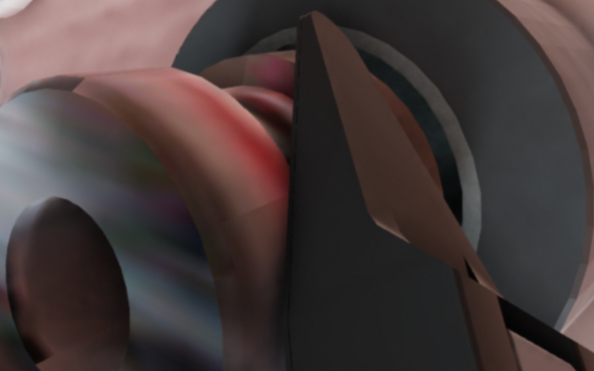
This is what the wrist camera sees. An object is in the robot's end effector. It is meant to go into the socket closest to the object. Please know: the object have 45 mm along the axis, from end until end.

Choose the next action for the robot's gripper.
It's lined up and straight, so guide it straight in.
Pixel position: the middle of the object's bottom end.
[313, 183]
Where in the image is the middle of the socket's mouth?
[323, 179]
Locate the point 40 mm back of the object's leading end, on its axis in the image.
[90, 237]
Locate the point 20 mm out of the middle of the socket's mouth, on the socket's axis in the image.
[233, 198]
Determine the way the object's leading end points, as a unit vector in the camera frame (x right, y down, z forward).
[0.65, 0.00, 0.76]
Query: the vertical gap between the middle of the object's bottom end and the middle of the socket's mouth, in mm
2 mm
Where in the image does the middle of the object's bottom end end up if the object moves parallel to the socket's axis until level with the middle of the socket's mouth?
[322, 182]
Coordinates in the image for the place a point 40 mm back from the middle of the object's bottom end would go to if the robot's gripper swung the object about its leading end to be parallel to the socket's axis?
[83, 235]
